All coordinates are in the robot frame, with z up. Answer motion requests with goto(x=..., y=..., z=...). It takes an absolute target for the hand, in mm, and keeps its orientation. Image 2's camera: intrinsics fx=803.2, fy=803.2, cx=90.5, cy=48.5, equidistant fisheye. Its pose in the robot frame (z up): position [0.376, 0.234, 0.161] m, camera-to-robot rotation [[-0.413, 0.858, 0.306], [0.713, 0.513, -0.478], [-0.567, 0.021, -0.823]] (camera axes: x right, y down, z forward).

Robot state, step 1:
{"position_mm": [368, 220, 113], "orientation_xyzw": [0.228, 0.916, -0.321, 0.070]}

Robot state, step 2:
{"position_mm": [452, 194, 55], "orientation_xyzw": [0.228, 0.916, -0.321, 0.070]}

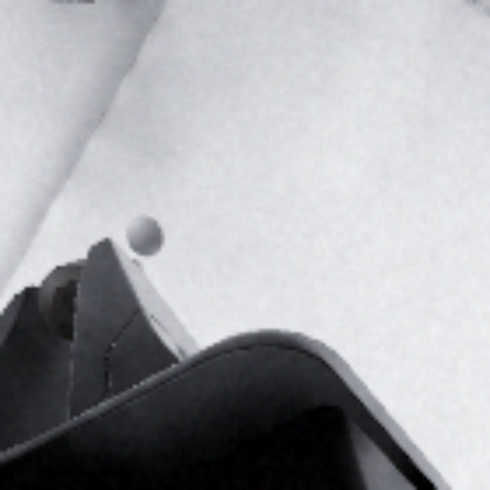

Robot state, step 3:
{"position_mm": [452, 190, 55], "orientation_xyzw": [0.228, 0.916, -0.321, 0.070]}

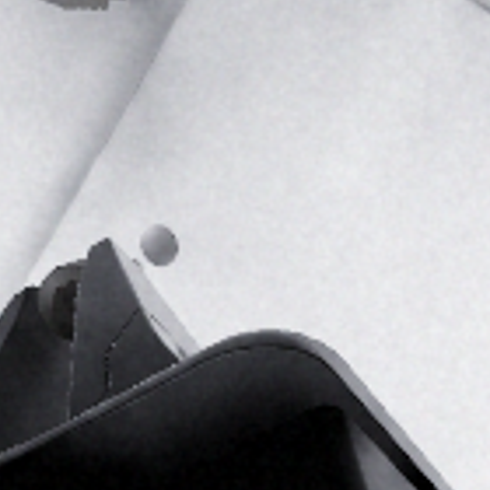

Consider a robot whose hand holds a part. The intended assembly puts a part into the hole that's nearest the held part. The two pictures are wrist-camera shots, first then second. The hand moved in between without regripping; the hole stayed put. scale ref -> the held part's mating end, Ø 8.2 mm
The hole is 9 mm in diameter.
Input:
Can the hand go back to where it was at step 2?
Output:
goto(x=452, y=194, z=55)

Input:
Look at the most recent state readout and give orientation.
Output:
[0.228, 0.916, -0.321, 0.070]

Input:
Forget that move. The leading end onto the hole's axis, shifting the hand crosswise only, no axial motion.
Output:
goto(x=450, y=187, z=55)

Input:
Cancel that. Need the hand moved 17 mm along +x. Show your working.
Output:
Now at [452, 190, 55]
Move by [17, 0, 0]
x: 452 + 17 = 469
y: 190 + 0 = 190
z: 55 + 0 = 55
=> goto(x=469, y=190, z=55)
